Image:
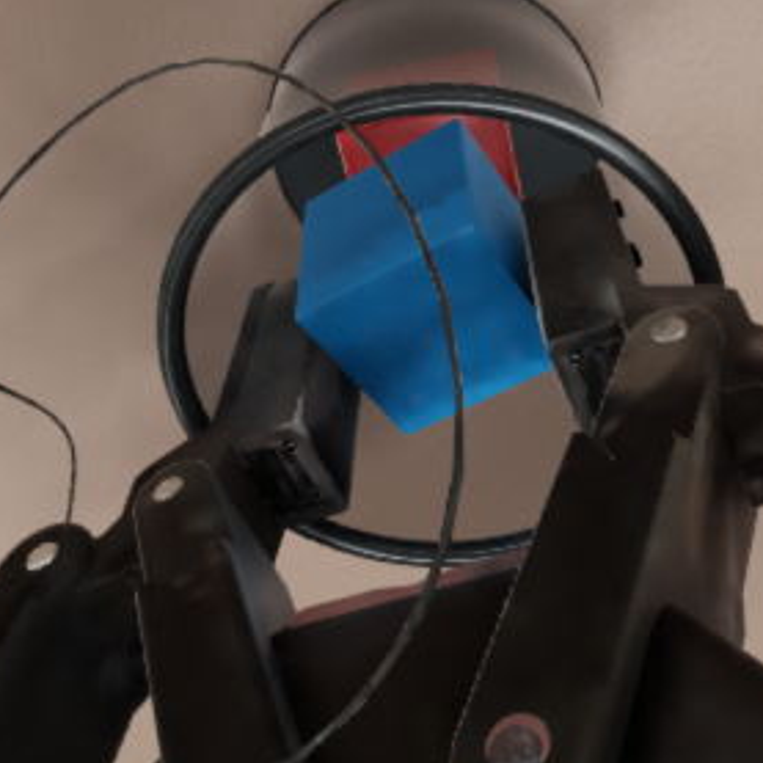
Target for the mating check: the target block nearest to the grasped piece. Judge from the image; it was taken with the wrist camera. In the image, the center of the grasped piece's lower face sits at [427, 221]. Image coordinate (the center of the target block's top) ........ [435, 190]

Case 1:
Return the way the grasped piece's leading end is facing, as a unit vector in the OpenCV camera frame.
[-0.03, -0.61, 0.79]

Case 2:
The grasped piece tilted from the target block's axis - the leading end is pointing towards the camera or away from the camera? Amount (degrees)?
Towards, 8 deg

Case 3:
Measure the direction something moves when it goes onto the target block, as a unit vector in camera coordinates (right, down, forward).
[0.02, -0.49, 0.87]

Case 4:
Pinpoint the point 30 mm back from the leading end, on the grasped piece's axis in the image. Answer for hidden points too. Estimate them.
[435, 322]

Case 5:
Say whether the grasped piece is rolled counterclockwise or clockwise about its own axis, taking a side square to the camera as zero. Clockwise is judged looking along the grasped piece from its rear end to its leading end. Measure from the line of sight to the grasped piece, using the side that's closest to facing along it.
Counterclockwise

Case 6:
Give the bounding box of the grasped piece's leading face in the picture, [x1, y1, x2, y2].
[302, 112, 547, 315]

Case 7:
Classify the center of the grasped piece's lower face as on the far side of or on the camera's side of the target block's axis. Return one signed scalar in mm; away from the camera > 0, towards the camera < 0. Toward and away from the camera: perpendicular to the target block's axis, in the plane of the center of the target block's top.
-0.4

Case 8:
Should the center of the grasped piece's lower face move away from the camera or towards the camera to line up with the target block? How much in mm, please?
Away, 0.4 mm

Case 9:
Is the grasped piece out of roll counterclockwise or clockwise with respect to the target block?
Counterclockwise

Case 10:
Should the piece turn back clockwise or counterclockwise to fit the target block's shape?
clockwise

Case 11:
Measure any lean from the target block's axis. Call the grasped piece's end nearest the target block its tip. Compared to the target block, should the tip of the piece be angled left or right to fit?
Right.

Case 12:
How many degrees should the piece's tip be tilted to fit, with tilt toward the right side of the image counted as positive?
3°

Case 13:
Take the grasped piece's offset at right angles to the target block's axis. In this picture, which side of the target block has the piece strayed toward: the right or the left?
It has strayed toward the left.

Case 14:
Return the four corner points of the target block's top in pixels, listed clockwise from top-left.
[333, 131], [502, 95], [531, 246], [374, 276]

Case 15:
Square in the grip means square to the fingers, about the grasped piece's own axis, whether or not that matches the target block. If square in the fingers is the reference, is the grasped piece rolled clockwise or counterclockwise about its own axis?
Counterclockwise
